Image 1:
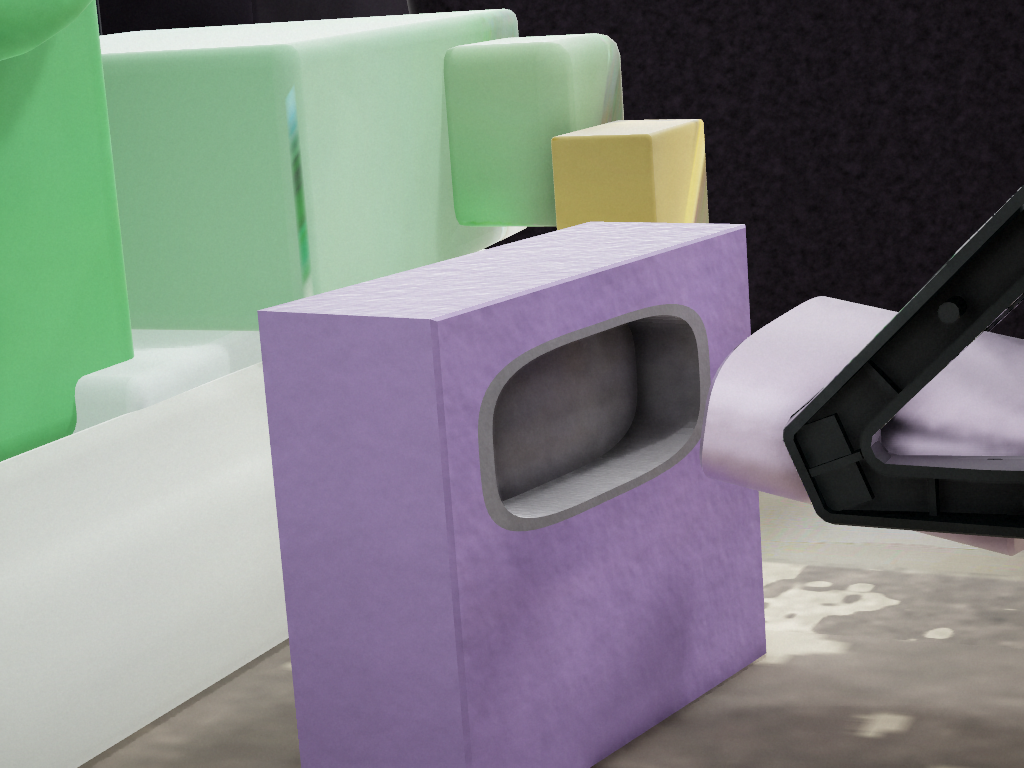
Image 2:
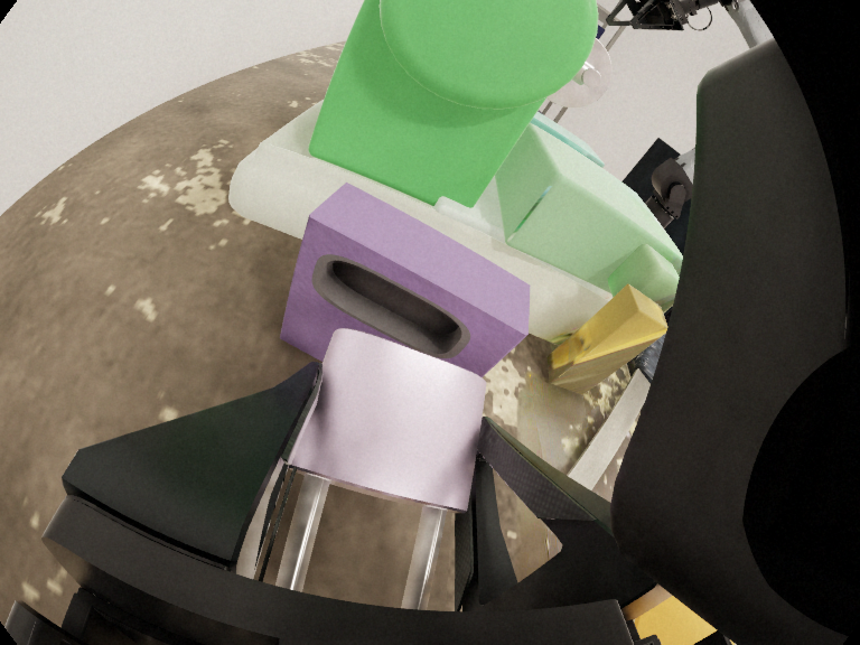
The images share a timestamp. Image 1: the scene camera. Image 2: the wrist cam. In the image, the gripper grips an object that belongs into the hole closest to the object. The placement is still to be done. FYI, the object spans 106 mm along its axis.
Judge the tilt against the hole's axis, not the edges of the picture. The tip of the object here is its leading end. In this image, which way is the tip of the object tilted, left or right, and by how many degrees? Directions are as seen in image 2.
Left, 7 degrees
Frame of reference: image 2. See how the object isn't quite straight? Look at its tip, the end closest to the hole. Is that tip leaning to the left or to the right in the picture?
Left
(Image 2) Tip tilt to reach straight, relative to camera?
13° away from the camera.
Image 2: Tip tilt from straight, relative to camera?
13° toward the camera.
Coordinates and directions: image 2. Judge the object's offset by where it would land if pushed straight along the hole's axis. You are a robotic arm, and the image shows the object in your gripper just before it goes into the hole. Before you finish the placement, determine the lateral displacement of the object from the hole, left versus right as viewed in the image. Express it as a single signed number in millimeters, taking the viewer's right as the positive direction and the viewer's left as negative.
+13.9 mm
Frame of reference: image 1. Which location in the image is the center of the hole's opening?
[604, 412]
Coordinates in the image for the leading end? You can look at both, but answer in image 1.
[761, 380]
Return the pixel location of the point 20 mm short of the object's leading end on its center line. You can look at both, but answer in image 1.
[891, 411]
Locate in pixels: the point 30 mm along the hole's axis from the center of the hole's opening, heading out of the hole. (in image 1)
[785, 425]
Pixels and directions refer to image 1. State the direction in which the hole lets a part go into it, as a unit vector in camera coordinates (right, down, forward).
[-0.82, -0.06, 0.57]
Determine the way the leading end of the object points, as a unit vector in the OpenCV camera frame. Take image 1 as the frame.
[-0.89, -0.22, 0.40]
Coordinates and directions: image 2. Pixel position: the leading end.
[410, 360]
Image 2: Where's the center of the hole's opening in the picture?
[389, 309]
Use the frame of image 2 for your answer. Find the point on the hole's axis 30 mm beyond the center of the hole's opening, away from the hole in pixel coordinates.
[359, 370]
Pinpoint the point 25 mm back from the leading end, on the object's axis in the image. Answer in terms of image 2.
[393, 431]
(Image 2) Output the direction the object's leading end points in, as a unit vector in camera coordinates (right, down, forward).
[0.19, -0.82, 0.53]
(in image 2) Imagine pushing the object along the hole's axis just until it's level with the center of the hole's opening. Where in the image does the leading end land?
[424, 322]
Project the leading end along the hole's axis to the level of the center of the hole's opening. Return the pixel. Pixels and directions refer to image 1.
[650, 373]
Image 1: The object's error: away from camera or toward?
Away from the camera.
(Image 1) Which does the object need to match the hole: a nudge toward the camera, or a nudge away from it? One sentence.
It needs a nudge toward the camera.
